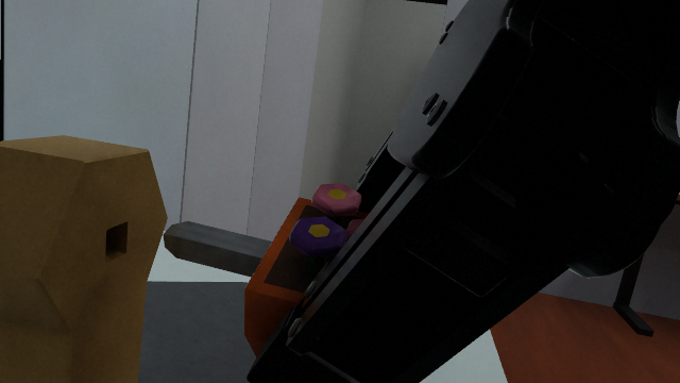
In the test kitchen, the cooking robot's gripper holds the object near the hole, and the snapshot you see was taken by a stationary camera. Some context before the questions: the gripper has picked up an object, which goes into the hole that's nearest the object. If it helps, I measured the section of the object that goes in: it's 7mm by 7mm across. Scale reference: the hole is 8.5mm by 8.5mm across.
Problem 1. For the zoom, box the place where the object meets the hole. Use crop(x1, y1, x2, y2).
crop(90, 130, 300, 340)
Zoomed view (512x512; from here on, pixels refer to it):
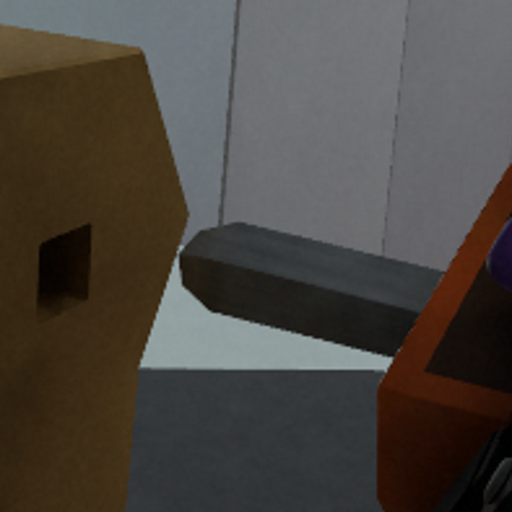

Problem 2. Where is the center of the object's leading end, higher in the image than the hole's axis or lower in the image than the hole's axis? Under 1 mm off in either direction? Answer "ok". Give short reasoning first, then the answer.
Leading end at [189, 257], hole at [65, 272]
Gap along the axis ≈ 10.2 mm
Pushed straight in, it lands at [97, 239]
Its miss has a component of 38.4 px toward the top of the picture
Scale that way ≈ 10.01 px/mm
Offset = 38.4 / 10.01 = 3.8 mm
Final answer: higher

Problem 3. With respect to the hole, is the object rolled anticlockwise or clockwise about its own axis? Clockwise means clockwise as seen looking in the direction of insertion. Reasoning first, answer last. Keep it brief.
Across its leading end, its midline runs from [186, 237] to [191, 277]
Matched to the hole, that would run from [191, 233] to [186, 281]
So it's rolled about 21° anticlockwise
Final answer: anticlockwise

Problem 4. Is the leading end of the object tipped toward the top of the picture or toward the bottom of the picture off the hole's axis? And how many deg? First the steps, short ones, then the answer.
Leading end at [189, 257]
30 mm back along its center line: [467, 326]
If it were straight, that would be at [471, 311]
The difference has a component of 16.0 px toward the bottom of the picture
At about 10.21 px/mm, that's 16.0 / 10.21 = 1.6 mm
Its back end leans asin(1.6 / 30) = 3° that way, so its leading end points toward the top of the picture
Final answer: up, 3°

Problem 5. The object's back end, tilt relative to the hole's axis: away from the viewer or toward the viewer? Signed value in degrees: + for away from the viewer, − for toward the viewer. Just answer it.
0

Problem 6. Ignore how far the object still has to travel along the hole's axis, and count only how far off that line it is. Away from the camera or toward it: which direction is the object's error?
Away from the camera.

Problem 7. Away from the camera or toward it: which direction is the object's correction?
Toward the camera.
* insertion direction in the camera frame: [-0.98, -0.17, 0.12]
